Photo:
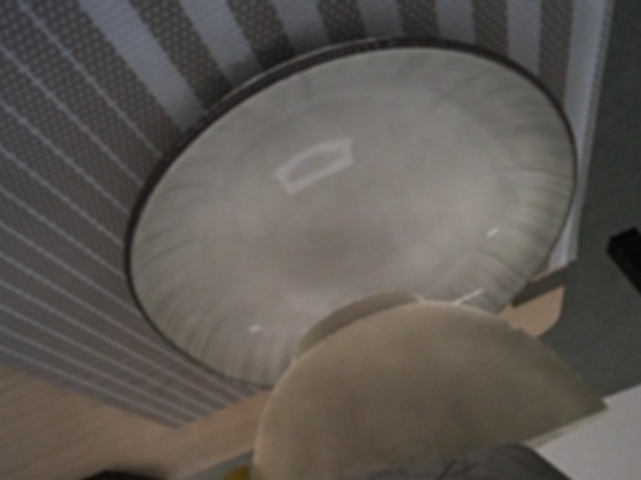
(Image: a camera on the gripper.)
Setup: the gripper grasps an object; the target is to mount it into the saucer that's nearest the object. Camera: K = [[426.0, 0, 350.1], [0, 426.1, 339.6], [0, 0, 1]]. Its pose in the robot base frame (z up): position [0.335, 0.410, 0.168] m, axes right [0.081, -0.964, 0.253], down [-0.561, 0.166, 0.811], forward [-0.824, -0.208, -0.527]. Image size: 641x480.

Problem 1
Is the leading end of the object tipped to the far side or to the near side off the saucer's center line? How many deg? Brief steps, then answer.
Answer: If it were straight, the object would be seen about 58° from end-on
It's seen about 66° from end-on
Its back end leans 66 - 58 = 8° to the far side, so its leading end points to the near side
Answer: near side, 8°
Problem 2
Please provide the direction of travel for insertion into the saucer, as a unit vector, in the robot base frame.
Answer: [0.00, 0.00, -1.00]
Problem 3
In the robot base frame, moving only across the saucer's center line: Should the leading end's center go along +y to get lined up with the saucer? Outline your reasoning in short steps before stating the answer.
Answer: Move right ≈ 9.5 mm, along [0.30, -0.95, 0.00]
Move to the far side ≈ -1.2 mm, along [-0.95, -0.30, 0.00]
y: 9.5 × -0.95 + -1.2 × -0.3 = -8.7 mm
Answer: no
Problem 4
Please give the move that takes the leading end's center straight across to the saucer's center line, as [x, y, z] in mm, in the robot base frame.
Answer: [4.1, -8.7, 0.0]
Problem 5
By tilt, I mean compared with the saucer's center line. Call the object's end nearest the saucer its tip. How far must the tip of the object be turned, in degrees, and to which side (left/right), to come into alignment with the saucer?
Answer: 7 degrees, right
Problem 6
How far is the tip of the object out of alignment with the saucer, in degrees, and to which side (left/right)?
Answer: 7 degrees, left
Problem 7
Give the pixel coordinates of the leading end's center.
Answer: x=358, y=332
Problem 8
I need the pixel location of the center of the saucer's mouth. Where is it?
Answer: x=365, y=280
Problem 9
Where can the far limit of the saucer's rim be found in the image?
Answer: x=392, y=368
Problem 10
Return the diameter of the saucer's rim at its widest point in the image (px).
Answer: 452 px
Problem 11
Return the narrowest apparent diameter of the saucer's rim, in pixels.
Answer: 305 px
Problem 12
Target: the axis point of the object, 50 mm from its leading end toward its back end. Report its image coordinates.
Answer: x=415, y=448
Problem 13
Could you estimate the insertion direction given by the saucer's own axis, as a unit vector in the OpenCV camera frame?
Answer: [-0.25, -0.81, 0.53]
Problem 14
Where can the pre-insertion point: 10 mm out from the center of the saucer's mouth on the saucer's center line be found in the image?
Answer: x=371, y=297
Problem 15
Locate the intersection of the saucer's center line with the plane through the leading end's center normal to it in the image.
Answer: x=380, y=323
